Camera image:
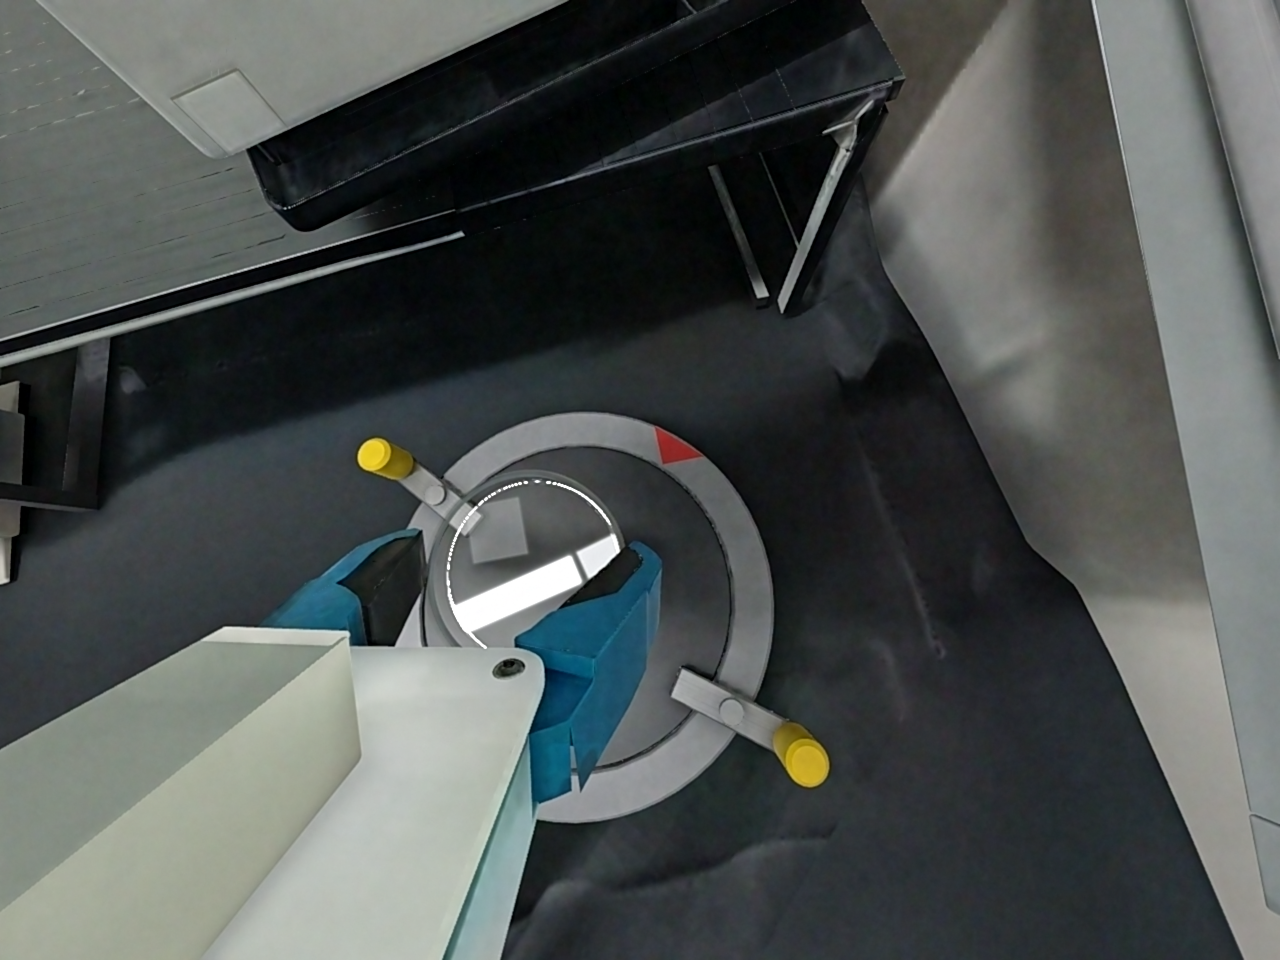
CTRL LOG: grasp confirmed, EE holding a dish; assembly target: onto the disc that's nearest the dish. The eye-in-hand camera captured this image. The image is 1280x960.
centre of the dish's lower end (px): (532, 569)
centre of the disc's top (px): (574, 593)
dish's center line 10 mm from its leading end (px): (525, 570)
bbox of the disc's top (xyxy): [423, 446, 731, 769]
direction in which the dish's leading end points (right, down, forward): [0.08, 0.14, 0.99]
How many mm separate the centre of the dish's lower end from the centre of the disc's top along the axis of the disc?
Can't tell exactly from nearly end-on: roughly 9 to 33 mm. A side view would settle it.
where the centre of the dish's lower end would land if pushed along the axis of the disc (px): (548, 569)
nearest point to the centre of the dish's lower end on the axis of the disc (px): (562, 596)
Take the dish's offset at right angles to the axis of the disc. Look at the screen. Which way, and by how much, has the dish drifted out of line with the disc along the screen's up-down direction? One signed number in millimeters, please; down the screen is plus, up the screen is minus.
-12.7 mm
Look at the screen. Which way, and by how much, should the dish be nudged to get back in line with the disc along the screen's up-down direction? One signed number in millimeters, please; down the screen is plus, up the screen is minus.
+12.7 mm
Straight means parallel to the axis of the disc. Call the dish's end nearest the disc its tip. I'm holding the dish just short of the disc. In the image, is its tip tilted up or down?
Up
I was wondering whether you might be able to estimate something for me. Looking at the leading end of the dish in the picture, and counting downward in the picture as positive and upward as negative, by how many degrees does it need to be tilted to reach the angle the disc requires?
+5.2°
